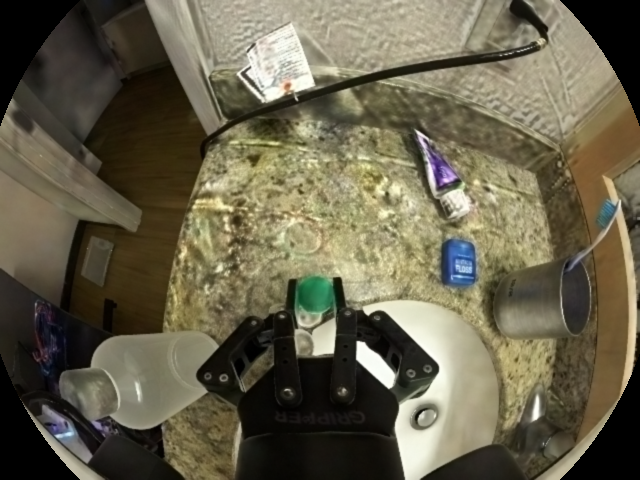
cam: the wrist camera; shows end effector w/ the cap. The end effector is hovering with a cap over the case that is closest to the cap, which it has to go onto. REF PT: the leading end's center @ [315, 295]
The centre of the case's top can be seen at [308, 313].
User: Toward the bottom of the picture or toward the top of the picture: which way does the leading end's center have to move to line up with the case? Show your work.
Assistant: Leading end at [315, 295], case at [308, 313]
Gap along the axis ≈ 19.8 mm
Pushed straight on, it lands at [315, 297]
Its miss has a component of 16.3 px toward the top of the picture
Scale that way ≈ 1.07 px/mm
Offset = 16.3 / 1.07 = 15.2 mm
Answer: down

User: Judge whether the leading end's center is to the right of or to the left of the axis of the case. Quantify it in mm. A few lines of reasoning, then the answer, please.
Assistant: Leading end at [315, 295], case at [308, 313]
Gap along the axis ≈ 19.8 mm
Pushed straight on, it lands at [315, 297]
Its miss has a component of 6.9 px right
Scale that way ≈ 1.08 px/mm
Offset = 6.9 / 1.08 = 6.4 mm
Answer: 6.4 mm right

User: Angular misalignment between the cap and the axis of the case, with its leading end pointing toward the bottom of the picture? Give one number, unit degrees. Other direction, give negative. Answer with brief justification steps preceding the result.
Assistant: Leading end at [315, 295]
10 mm back along its center line: [315, 293]
If it were straight, that would be at [315, 295]
The difference has a component of 1.8 px toward the top of the picture
At about 1.23 px/mm, that's 1.8 / 1.23 = 1.5 mm
Its tail end leans asin(1.5 / 10) = 9° that way, so its leading end points toward the bottom of the picture
Answer: 9

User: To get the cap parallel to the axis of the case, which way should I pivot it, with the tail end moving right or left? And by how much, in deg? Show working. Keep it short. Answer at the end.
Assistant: Leading end at [315, 295]
10 mm back along its center line: [315, 293]
If it were straight, that would be at [315, 295]
The difference has a component of 0.1 px left
At about 1.25 px/mm, that's 0.1 / 1.25 = 0.1 mm
Its tail end leans asin(0.1 / 10) = 1° that way, so its leading end points right
Answer: 1° right
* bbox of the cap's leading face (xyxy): [296, 277, 334, 314]
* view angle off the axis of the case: 2°
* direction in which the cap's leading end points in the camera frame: [-0.01, 0.43, 0.90]
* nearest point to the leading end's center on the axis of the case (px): [308, 313]
